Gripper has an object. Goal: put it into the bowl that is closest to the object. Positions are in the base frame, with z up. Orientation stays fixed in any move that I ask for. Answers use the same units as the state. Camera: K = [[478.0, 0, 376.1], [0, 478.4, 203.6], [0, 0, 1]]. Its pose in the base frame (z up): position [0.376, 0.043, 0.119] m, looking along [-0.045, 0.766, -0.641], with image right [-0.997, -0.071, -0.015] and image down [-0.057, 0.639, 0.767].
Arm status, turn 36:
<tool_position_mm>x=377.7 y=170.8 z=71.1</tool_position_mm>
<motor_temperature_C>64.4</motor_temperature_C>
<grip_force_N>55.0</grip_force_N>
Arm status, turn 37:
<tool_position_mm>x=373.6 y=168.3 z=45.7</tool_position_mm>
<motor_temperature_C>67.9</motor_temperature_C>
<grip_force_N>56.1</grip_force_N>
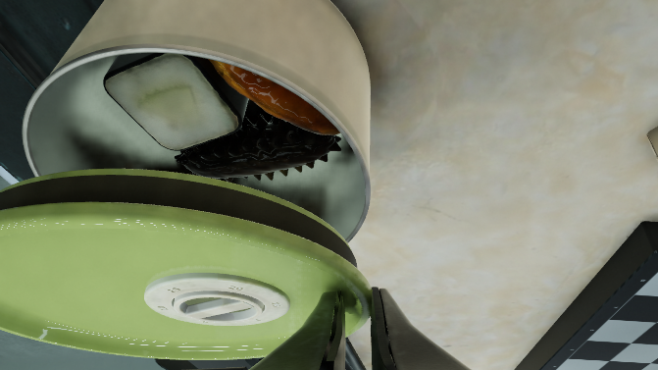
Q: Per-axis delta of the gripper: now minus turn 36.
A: x=-4.1 y=-2.5 z=-25.4

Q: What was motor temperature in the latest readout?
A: 67.9 C

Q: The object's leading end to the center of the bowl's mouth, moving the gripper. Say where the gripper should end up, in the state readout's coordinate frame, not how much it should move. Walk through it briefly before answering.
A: Now at x=373.6 y=168.3 z=45.7
Move by x=-0.3 y=-0.5 z=-30.8
x: 373.6 - 0.3 = 373.3
y: 168.3 - 0.5 = 167.8
z: 45.7 - 30.8 = 14.9
So: x=373.3 y=167.8 z=14.9

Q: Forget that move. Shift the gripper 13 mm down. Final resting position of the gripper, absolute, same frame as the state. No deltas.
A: x=373.6 y=168.3 z=32.7
